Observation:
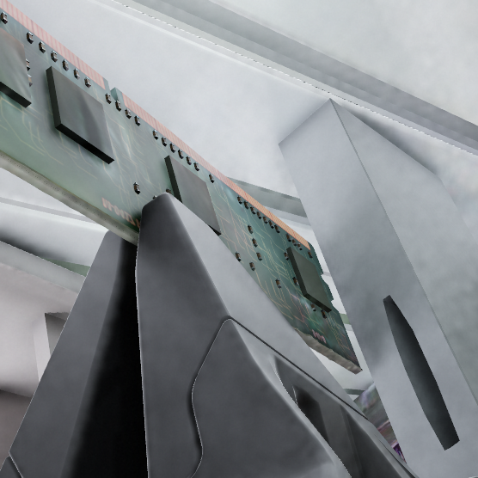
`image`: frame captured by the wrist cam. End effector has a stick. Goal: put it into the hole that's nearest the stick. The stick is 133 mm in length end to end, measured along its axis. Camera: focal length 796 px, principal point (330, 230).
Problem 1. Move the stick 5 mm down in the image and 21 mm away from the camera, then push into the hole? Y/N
No. That move goes the wrong way. Swing the stick's rear end 7° down in the image and 7° away from the camera, pivoting on its leading end. Move the stick 5 mm down in the image and 21 mm towards the camera. Then slide it straight in.
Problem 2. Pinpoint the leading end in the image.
(333, 306)
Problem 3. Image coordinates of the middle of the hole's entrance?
(416, 367)
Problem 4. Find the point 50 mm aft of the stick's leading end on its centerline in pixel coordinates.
(175, 195)
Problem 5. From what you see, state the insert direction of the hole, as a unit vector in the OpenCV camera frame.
[0.61, 0.32, 0.73]
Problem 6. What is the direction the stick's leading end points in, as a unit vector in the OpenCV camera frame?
[0.48, 0.41, 0.78]
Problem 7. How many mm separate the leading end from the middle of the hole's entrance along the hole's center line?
3 mm
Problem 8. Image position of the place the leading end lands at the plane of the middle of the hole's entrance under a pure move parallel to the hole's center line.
(343, 310)
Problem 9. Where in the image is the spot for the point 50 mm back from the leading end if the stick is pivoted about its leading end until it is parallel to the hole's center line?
(135, 223)
